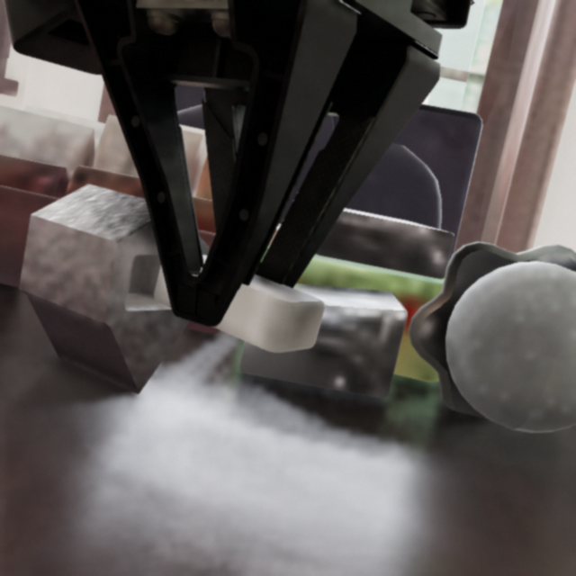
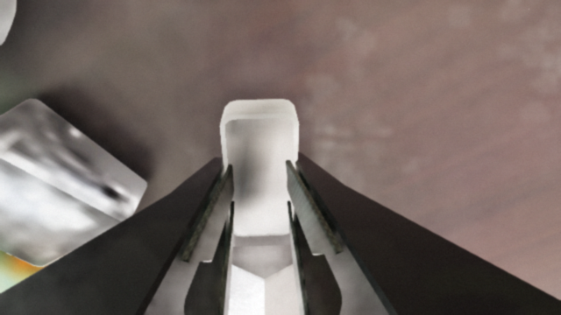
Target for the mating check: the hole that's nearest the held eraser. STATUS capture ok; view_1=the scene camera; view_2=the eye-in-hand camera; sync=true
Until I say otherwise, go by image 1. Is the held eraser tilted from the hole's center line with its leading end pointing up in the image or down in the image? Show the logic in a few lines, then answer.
Leading end at (178, 275)
30 mm back along its center line: (264, 311)
If it were straight, that would be at (264, 304)
The difference has a component of 6.6 px down in the image
At about 3.97 px/mm, that's 6.6 / 3.97 = 1.7 mm
Its rear end leans asin(1.7 / 30) = 3° that way, so its leading end points up in the image
Answer: Up
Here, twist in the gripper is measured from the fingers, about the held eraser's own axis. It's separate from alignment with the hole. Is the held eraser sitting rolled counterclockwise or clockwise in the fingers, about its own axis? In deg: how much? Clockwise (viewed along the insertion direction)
Clockwise, 1°
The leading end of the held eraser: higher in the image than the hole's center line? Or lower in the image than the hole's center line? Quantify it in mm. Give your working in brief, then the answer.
Leading end at (178, 275), hole at (160, 282)
Gap along the axis ≈ 5.8 mm
Pushed straight in, it lands at (162, 270)
Its miss has a component of 12.7 px up in the image
Scale that way ≈ 3.61 px/mm
Offset = 12.7 / 3.61 = 3.5 mm
Answer: Higher, 3.5 mm
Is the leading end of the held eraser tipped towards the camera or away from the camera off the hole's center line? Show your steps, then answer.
If it were straight, the held eraser would be seen about 49° from end-on
It's seen about 52° from end-on
Its rear end leans 52 - 49 = 3° away from the camera, so its leading end points towards the camera
Answer: Towards
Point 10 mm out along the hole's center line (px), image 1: (186, 292)
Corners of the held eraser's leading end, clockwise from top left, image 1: (160, 251), (205, 253), (194, 297), (148, 298)
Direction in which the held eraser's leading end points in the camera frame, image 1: [-0.80, -0.31, 0.51]
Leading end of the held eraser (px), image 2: (262, 224)
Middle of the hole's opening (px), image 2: (263, 229)
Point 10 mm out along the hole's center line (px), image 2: (263, 208)
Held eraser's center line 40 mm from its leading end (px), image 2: (258, 113)
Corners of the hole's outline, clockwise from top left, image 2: (231, 215), (294, 213), (298, 244), (228, 246)
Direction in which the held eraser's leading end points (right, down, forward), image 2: [0.00, 0.88, 0.48]
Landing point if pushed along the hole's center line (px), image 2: (262, 236)
